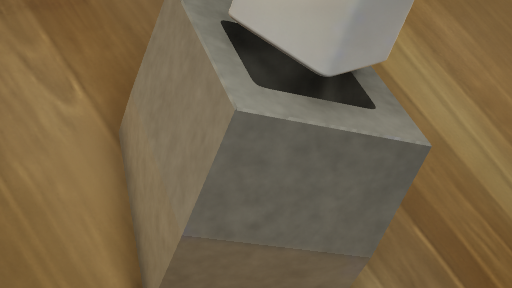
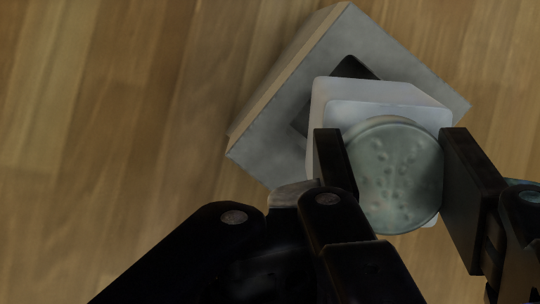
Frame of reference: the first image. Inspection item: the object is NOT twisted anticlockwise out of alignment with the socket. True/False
False

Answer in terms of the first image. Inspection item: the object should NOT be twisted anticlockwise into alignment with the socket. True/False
True

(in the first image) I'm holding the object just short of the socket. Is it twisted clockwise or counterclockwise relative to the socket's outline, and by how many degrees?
Counterclockwise, 34.7 degrees.
